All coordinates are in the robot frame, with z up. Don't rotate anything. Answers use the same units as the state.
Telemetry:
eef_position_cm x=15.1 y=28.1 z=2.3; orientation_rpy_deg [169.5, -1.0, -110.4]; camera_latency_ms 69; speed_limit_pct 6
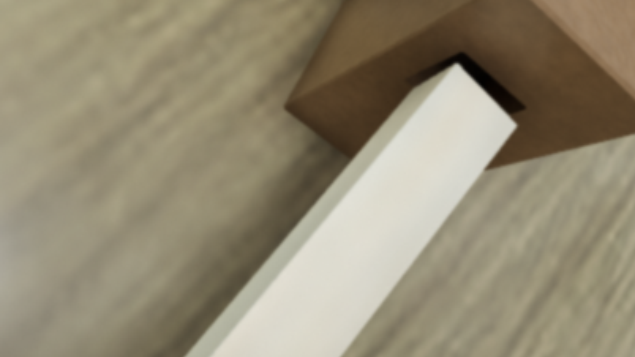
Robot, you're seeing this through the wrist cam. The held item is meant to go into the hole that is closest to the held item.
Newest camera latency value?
69 ms
